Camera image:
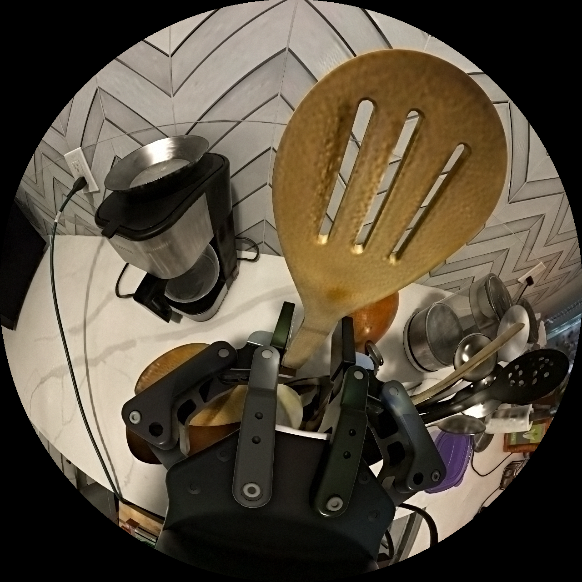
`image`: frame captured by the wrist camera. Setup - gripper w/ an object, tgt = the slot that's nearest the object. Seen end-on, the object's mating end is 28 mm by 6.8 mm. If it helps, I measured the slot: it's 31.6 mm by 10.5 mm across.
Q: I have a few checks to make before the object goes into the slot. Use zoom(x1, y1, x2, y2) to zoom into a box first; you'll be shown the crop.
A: zoom(230, 330, 330, 430)
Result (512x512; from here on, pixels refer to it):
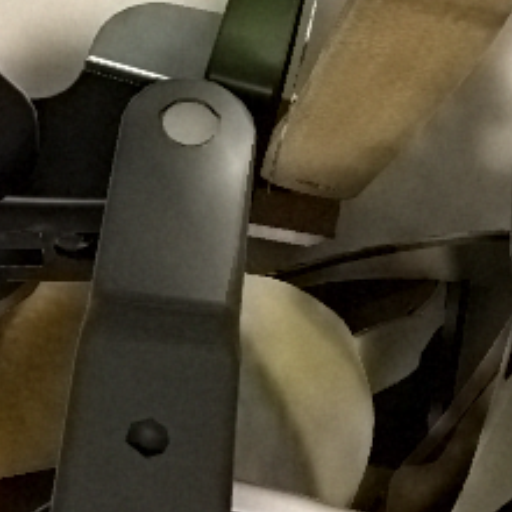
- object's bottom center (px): (304, 182)
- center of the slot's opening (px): (256, 170)
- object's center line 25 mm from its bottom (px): (313, 167)
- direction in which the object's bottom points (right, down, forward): [-0.10, 0.50, 0.86]

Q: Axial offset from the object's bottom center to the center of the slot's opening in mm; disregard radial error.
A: Can't tell exactly from nearly end-on: about 20 to 53 mm. A look from the side would settle it.
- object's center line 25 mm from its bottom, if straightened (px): (318, 173)
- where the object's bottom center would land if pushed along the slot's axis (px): (291, 192)

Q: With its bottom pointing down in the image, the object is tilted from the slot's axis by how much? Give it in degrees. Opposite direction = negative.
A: +3

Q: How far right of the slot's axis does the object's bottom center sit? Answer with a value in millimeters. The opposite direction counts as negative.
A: +10.6

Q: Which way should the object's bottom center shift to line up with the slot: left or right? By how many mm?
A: 10.6 mm left

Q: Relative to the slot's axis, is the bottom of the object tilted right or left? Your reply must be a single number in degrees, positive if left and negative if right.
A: -3

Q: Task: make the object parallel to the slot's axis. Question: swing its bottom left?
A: yes

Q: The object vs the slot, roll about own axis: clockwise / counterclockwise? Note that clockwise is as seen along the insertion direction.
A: clockwise

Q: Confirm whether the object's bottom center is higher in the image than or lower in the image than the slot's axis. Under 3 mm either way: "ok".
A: lower

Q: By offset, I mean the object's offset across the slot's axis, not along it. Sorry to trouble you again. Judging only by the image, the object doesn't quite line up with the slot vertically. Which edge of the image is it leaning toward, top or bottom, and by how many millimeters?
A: Bottom, 6.6 mm
